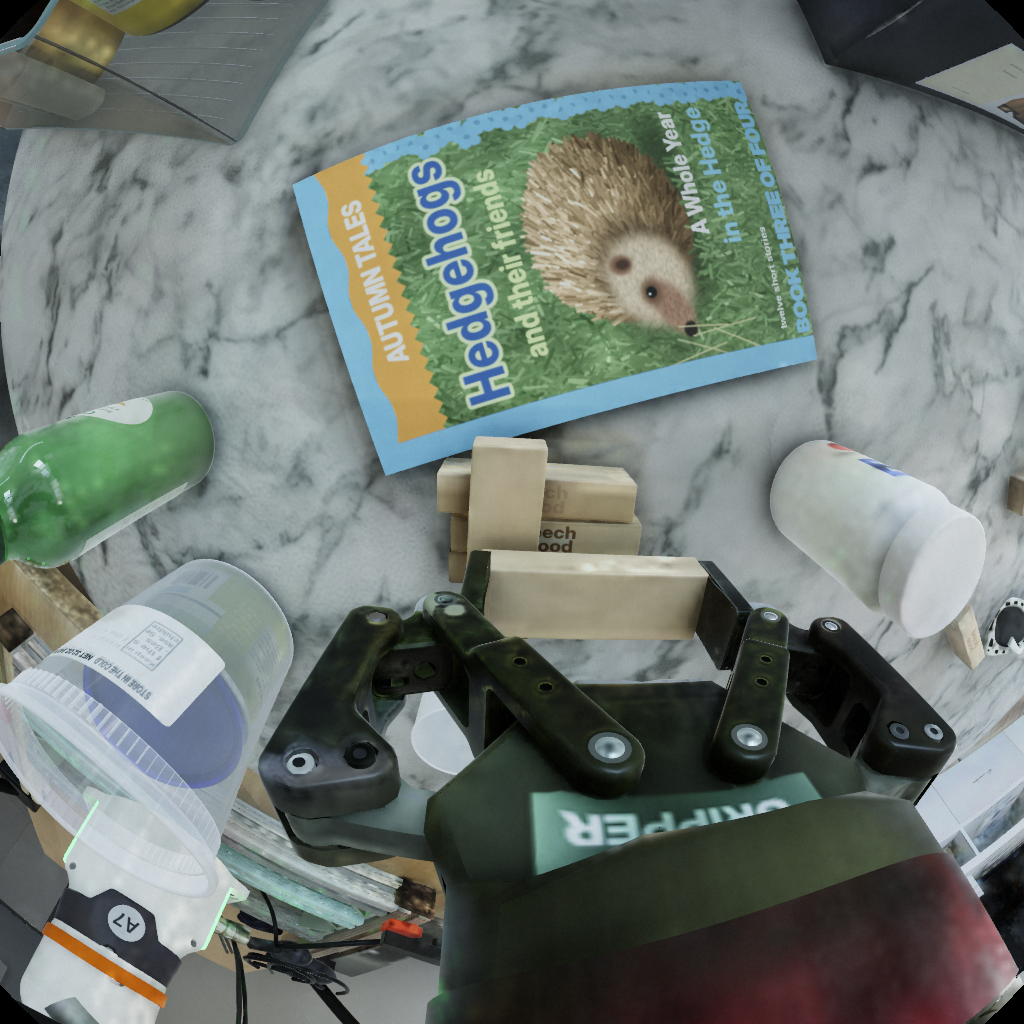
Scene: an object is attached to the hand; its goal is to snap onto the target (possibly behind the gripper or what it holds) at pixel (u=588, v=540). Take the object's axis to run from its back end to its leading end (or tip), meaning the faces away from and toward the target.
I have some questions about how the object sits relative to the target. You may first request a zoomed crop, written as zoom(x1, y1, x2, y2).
zoom(420, 400, 740, 720)
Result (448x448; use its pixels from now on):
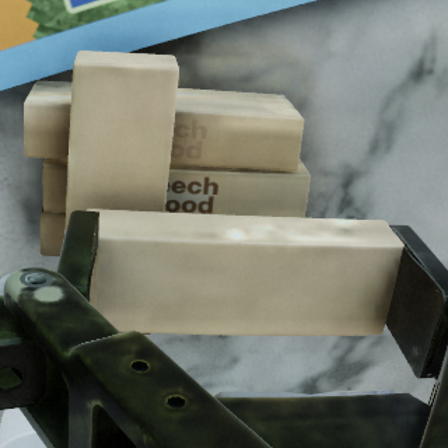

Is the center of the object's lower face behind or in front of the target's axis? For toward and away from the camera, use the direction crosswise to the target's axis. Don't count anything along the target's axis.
behind

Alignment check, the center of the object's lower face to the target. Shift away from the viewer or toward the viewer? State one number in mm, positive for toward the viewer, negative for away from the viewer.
5.7

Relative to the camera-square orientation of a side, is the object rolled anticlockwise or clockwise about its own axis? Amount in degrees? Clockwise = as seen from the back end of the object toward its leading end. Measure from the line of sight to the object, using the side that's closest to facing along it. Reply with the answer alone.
21 deg clockwise
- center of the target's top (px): (236, 196)
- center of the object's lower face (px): (235, 260)
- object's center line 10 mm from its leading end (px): (241, 280)
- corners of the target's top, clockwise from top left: (162, 168), (312, 174), (305, 222), (159, 218)
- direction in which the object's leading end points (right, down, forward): [0.01, -0.33, 0.94]
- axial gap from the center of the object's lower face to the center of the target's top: 23.3 mm
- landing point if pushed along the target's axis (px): (223, 219)
